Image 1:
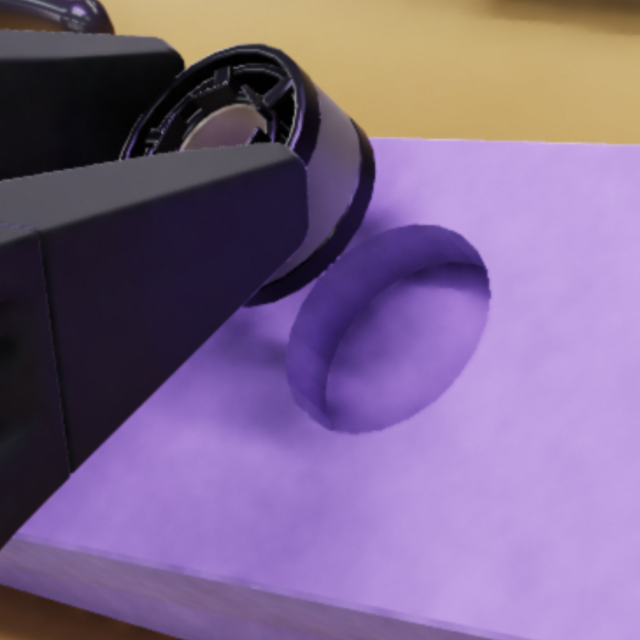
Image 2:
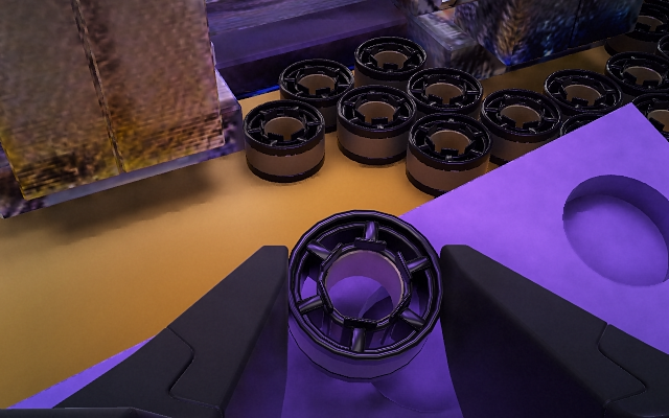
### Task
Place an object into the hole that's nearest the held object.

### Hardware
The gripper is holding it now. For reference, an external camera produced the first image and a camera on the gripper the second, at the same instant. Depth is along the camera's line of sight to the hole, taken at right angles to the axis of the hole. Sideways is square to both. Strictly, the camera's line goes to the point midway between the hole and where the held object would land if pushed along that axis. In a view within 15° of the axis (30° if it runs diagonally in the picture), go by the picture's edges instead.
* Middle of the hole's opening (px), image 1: (385, 326)
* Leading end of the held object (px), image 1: (280, 207)
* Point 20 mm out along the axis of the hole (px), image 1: (287, 234)
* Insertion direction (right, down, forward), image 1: [0.50, 0.46, 0.73]
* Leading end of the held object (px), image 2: (358, 310)
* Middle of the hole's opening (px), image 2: (424, 340)
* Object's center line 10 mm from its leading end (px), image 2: (363, 289)
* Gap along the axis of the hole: 11.5 mm
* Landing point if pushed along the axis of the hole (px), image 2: (352, 331)
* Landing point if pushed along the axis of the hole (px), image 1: (334, 259)

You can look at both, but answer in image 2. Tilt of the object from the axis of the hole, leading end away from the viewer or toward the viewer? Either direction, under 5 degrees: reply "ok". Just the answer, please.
ok

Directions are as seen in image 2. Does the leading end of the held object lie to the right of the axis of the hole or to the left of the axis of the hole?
Left

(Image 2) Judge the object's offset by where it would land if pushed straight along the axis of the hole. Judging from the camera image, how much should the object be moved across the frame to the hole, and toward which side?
13.2 mm toward the right

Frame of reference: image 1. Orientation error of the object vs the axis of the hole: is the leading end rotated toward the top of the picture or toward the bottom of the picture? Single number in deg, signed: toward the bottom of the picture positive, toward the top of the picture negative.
-1

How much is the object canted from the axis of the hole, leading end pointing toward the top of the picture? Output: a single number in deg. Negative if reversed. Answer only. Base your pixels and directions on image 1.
1

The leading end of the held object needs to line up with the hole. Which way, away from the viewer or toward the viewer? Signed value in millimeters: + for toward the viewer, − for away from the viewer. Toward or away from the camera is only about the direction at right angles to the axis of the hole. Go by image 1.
13.8
